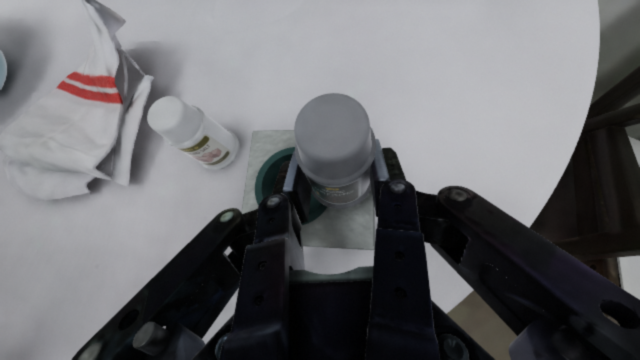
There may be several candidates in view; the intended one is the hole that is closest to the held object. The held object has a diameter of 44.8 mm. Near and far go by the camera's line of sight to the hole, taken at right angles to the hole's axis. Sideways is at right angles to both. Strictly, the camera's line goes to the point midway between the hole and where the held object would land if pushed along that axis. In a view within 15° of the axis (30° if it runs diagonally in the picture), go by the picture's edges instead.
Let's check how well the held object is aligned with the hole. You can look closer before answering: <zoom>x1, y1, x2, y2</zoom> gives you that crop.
<zoom>230, 10, 510, 290</zoom>
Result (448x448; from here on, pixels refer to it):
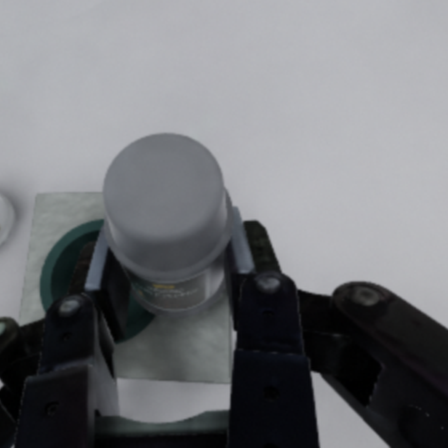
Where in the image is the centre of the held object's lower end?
[176, 266]
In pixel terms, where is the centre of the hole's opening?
[101, 279]
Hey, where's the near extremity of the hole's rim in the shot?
[126, 326]
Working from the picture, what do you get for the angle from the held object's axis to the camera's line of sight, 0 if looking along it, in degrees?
17°
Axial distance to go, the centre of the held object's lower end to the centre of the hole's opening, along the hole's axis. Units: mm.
5.8 mm
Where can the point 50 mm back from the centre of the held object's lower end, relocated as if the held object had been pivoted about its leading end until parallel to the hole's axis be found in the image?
[169, 218]
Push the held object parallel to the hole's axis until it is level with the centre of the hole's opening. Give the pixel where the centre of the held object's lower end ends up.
[176, 269]
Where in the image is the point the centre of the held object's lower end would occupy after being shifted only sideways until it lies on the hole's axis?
[98, 276]
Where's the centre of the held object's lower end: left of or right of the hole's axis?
Right
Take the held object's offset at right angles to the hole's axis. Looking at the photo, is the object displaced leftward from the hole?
No
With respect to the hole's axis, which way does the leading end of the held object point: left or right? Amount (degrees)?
0°
